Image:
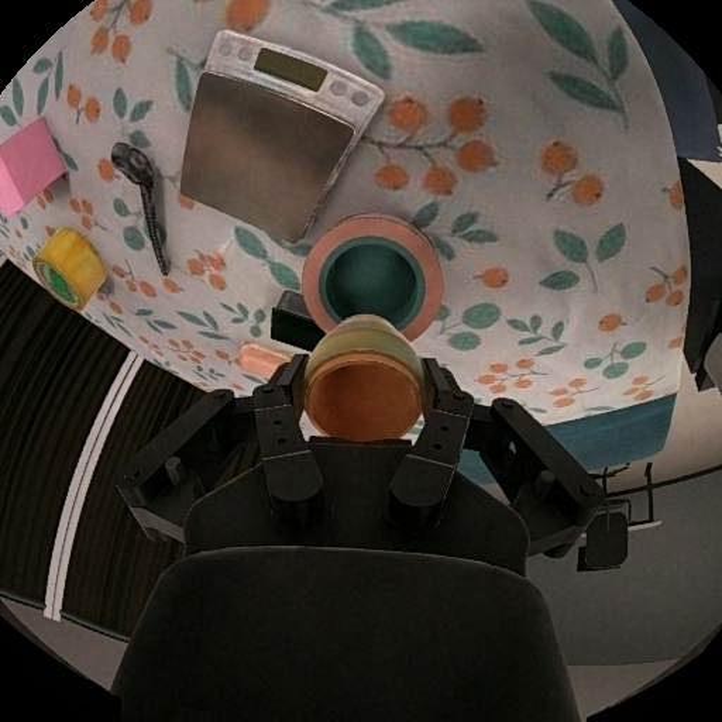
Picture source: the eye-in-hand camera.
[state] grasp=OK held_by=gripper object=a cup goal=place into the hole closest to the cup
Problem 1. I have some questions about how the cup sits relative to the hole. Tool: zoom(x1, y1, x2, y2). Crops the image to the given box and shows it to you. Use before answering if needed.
zoom(270, 210, 540, 480)
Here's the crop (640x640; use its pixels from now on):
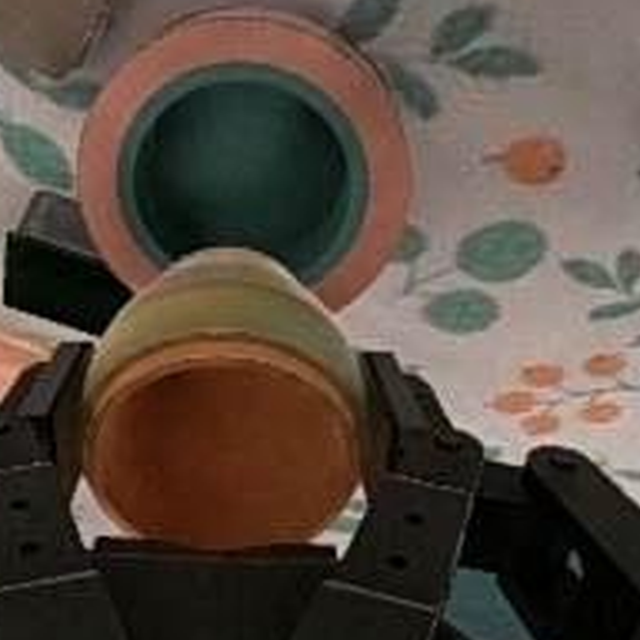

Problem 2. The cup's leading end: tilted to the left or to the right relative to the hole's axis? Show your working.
Leading end at [227, 320]
50 mm back along its center line: [222, 453]
If it were straight, that would be at [198, 448]
The difference has a component of 24.3 px to the right
At about 5.26 px/mm, that's 24.3 / 5.26 = 4.6 mm
Its back end leans asin(4.6 / 50) = 5° that way, so its leading end points to the left
Answer: left

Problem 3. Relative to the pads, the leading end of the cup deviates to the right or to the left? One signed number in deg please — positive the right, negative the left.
0

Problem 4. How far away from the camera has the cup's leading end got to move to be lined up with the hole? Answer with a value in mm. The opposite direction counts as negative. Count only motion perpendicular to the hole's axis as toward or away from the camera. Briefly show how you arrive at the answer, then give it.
Leading end at [227, 320], hole at [240, 188]
Gap along the axis ≈ 27.6 mm
Pushed straight in, it lands at [238, 272]
Its miss has a component of 82.1 px further from the camera
Scale that way ≈ 3.39 px/mm
Offset = 82.1 / 3.39 = 24.2 mm
Answer: -24.2

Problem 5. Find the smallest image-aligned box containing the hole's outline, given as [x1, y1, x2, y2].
[133, 80, 350, 286]

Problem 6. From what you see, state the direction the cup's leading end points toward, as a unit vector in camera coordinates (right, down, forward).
[0.03, -0.54, 0.84]
